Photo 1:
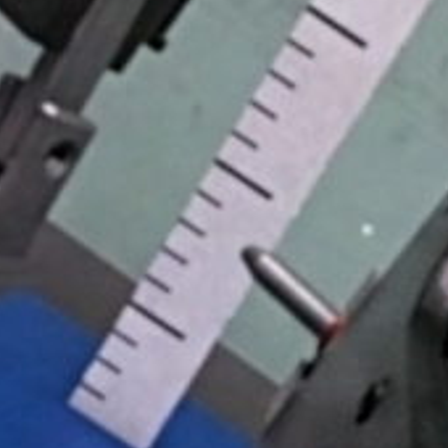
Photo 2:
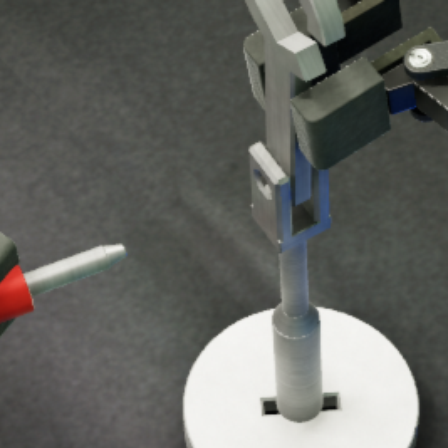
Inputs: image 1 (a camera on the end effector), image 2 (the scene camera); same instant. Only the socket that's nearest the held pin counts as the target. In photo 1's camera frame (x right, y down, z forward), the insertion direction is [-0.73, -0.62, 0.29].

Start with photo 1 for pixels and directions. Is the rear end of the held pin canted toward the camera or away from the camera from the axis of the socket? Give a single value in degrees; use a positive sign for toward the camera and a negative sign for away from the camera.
8
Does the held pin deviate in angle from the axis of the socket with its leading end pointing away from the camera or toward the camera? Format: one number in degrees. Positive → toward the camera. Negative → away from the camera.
-8
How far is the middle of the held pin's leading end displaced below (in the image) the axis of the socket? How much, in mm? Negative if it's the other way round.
-7.3
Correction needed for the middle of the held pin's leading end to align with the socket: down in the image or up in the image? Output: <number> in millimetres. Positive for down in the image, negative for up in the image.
7.3
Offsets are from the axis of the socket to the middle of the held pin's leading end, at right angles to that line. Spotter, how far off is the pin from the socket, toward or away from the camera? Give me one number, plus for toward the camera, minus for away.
-1.5 mm
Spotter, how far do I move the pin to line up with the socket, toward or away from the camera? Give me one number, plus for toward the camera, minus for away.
+1.5 mm
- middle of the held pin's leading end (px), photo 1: (246, 250)
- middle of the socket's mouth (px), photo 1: (58, 158)
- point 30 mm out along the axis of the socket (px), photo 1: (190, 268)
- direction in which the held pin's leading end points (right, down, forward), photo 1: [-0.65, -0.63, 0.42]
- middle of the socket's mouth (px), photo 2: (263, 184)
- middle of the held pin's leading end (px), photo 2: (124, 249)
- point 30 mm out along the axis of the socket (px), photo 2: (138, 247)
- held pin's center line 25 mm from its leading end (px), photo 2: (10, 291)
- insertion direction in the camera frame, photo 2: [0.87, -0.45, 0.21]
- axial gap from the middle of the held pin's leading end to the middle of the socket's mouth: 34.5 mm
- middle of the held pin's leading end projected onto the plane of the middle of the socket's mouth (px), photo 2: (269, 175)
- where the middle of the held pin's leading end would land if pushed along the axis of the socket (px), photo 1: (91, 125)
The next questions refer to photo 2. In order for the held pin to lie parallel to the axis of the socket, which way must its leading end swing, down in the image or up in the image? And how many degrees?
up, 7°
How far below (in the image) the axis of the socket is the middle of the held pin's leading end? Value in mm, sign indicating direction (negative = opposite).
-0.9
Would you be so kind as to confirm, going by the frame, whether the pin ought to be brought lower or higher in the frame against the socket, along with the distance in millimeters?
Lower, 0.9 mm
